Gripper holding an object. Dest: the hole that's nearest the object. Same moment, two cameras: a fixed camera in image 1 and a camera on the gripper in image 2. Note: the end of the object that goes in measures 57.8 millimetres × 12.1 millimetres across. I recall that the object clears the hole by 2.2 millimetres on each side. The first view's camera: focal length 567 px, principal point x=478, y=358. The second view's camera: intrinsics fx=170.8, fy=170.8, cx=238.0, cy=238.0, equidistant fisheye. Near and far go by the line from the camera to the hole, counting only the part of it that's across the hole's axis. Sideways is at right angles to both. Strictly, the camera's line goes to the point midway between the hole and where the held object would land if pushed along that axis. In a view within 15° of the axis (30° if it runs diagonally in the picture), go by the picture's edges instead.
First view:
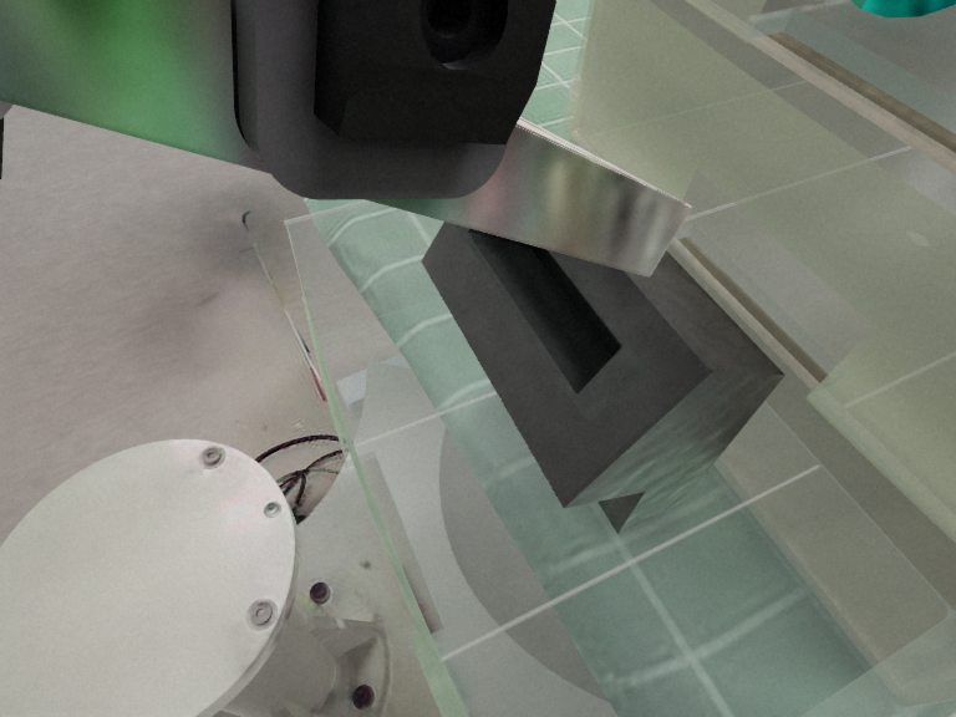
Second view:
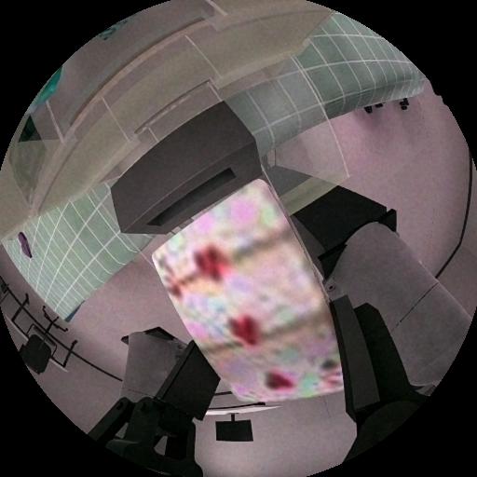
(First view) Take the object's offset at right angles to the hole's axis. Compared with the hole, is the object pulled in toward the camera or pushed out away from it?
Pulled in
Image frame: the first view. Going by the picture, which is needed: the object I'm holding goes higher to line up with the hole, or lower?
lower
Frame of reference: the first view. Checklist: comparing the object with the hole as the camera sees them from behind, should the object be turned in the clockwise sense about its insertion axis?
Yes
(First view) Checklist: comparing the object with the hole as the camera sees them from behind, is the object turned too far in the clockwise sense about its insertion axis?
No
